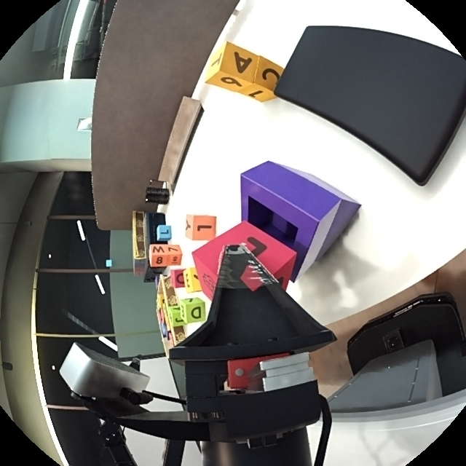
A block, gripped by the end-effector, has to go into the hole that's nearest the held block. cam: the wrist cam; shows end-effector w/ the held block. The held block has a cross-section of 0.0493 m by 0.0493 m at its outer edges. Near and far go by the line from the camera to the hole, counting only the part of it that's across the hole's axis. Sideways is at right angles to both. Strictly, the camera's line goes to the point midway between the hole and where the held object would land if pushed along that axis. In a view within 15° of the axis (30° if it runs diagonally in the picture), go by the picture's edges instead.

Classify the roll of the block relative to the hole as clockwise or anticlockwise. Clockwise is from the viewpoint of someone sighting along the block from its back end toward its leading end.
Anticlockwise

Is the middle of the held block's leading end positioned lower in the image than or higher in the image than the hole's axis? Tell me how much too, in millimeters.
15 mm lower

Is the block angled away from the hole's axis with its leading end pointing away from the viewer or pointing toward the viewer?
Away

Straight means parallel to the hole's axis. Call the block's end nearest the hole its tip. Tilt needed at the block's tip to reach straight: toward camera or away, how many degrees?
Toward, 4.7°
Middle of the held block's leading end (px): (266, 258)
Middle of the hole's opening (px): (268, 232)
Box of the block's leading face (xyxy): [244, 219, 297, 293]
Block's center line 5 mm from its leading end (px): (262, 261)
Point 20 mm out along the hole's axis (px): (251, 245)
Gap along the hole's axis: 17 mm
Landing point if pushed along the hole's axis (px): (280, 246)
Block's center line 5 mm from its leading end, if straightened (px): (262, 261)
